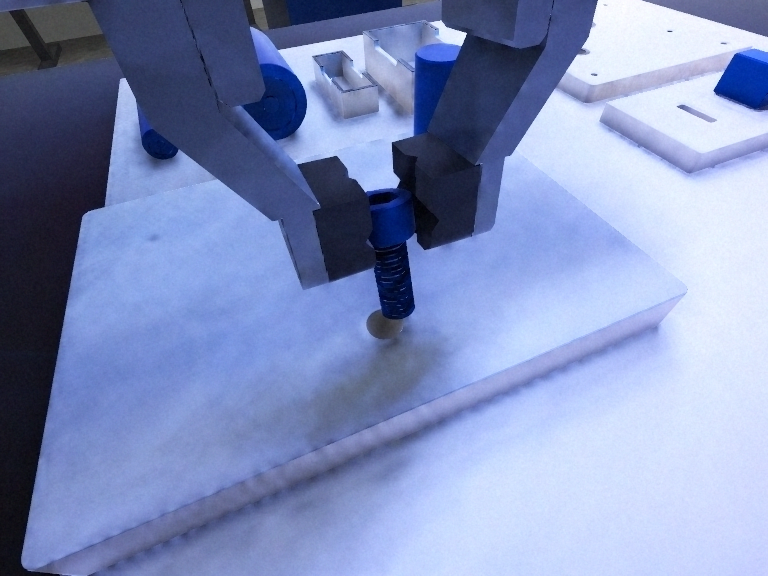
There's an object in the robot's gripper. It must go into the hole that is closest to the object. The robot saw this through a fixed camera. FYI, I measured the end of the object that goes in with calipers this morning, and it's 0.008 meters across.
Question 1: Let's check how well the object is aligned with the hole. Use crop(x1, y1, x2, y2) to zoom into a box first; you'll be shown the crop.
crop(340, 160, 560, 380)
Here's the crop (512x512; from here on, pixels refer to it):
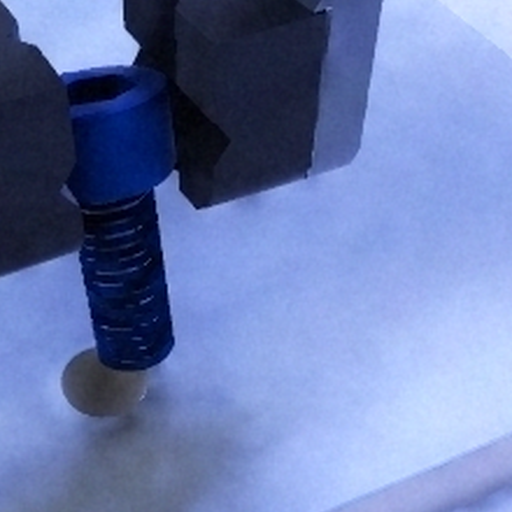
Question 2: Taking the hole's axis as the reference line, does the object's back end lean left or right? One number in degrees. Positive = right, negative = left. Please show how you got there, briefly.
Leading end at [136, 350]
20 mm back along its center line: [107, 173]
If it were straight, that would be at [133, 208]
The difference has a component of 24.2 px left
At about 11.38 px/mm, that's 24.2 / 11.38 = 2.1 mm
Its back end leans asin(2.1 / 20) = 6° that way, so its leading end points right
So: -6
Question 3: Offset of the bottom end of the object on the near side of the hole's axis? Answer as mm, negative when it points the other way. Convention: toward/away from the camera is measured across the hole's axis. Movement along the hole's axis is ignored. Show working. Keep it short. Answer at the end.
Leading end at [136, 350], hole at [104, 380]
Gap along the axis ≈ 3.5 mm
Pushed straight in, it lands at [137, 370]
Its miss has a component of 8.4 px to the far side
Scale that way ≈ 7.78 px/mm
Offset = 8.4 / 7.78 = 1.1 mm
So: -1.1
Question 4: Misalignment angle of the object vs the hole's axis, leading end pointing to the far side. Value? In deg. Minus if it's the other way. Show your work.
Leading end at [136, 350]
20 mm back along its center line: [107, 173]
If it were straight, that would be at [133, 208]
The difference has a component of 45.1 px to the far side
At about 7.77 px/mm, that's 45.1 / 7.77 = 5.8 mm
Its back end leans asin(5.8 / 20) = 17° that way, so its leading end points to the near side
So: -17
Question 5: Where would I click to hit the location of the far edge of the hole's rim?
[103, 346]
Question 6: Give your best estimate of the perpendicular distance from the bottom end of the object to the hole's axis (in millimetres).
3.6 mm
